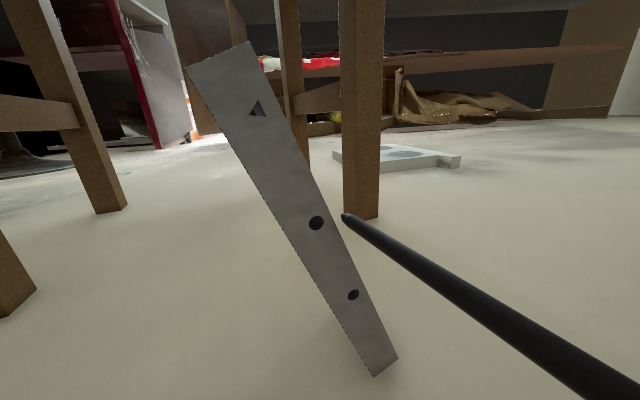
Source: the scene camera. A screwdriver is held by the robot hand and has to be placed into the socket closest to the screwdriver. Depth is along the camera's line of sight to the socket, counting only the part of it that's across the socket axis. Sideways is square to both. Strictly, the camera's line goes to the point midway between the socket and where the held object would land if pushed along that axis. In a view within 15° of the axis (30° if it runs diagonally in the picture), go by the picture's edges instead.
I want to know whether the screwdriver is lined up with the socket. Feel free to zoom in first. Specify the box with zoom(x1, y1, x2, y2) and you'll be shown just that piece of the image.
zoom(280, 180, 380, 280)
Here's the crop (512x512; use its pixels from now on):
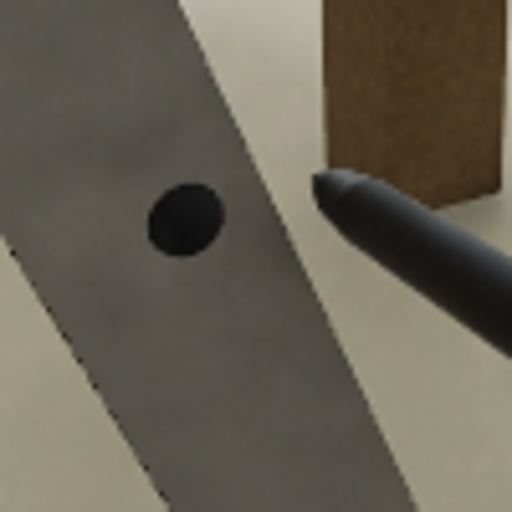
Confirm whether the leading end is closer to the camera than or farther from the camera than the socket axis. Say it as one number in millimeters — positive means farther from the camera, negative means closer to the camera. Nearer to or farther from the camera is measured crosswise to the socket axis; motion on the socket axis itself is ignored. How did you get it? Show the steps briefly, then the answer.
Leading end at (318, 180), socket at (186, 220)
Gap along the axis ≈ 1.0 mm
Pushed straight in, it lands at (312, 175)
Its miss has a component of 58.2 px farther from the camera
Scale that way ≈ 11.99 px/mm
Offset = 58.2 / 11.99 = 4.9 mm
Final answer: 4.9
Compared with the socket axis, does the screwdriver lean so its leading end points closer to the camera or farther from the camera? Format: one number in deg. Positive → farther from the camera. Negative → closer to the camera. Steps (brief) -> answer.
If it were straight, the screwdriver would be seen about 35° from end-on
It's seen about 32° from end-on
Its back end leans 35 - 32 = 3° closer to the camera, so its leading end points farther from the camera
Final answer: 3
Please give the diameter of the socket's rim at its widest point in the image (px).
82 px
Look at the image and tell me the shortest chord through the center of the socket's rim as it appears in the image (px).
69 px
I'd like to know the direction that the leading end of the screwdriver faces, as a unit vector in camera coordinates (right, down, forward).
[-0.35, -0.23, 0.91]
